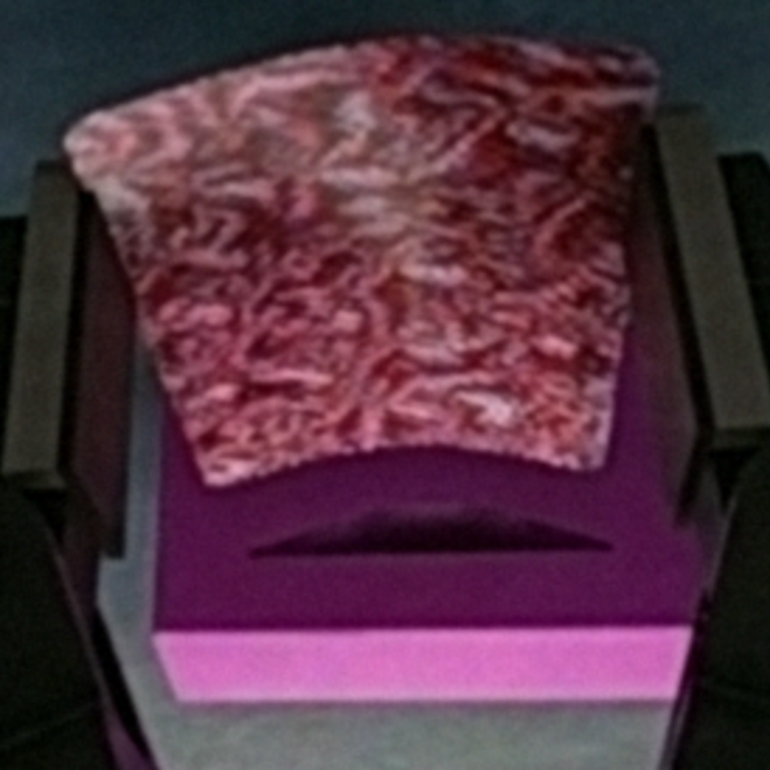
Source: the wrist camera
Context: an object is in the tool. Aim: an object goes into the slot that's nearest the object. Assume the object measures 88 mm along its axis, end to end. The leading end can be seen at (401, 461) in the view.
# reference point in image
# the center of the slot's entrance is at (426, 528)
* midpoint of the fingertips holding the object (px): (366, 204)
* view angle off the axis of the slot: 22°
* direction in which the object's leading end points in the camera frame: [0.16, 0.54, 0.82]
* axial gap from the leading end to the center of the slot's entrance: 30.9 mm
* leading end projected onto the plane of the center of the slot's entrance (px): (399, 541)
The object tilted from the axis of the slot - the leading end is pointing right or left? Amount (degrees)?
right, 4°
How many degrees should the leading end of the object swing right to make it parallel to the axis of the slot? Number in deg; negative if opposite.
-4
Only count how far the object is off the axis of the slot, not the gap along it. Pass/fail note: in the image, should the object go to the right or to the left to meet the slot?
To the right
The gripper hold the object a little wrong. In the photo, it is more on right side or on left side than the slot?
Left side
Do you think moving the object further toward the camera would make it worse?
Yes
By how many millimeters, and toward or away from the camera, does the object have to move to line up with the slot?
2.6 mm away from the camera.
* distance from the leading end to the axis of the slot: 4.9 mm
